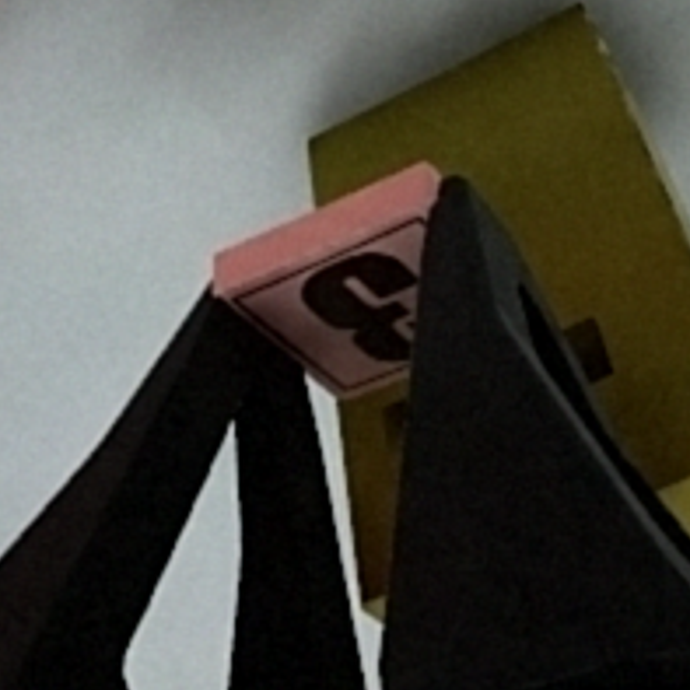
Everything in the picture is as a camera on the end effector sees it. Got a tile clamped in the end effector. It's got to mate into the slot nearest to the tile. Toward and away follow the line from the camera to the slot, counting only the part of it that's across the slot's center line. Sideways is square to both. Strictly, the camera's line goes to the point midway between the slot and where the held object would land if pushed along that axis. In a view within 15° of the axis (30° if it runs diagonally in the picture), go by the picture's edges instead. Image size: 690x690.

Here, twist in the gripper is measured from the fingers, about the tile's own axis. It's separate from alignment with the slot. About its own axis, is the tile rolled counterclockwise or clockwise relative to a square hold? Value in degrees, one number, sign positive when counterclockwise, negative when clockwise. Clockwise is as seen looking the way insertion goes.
0.6
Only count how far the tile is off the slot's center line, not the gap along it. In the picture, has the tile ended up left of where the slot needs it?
Yes
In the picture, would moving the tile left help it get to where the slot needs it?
No
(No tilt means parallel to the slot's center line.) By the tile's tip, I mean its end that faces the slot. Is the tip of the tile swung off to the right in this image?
Yes.
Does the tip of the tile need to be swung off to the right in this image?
No.
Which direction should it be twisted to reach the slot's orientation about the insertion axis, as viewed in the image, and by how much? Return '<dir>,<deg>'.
counterclockwise,3.7
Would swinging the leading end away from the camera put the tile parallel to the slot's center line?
no
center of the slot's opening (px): (493, 393)
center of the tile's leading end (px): (436, 344)
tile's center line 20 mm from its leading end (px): (359, 272)
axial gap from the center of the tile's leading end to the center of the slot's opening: 1.6 cm
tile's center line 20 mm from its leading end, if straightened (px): (364, 261)
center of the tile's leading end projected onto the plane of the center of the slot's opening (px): (484, 399)
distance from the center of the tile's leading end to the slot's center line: 0.1 cm
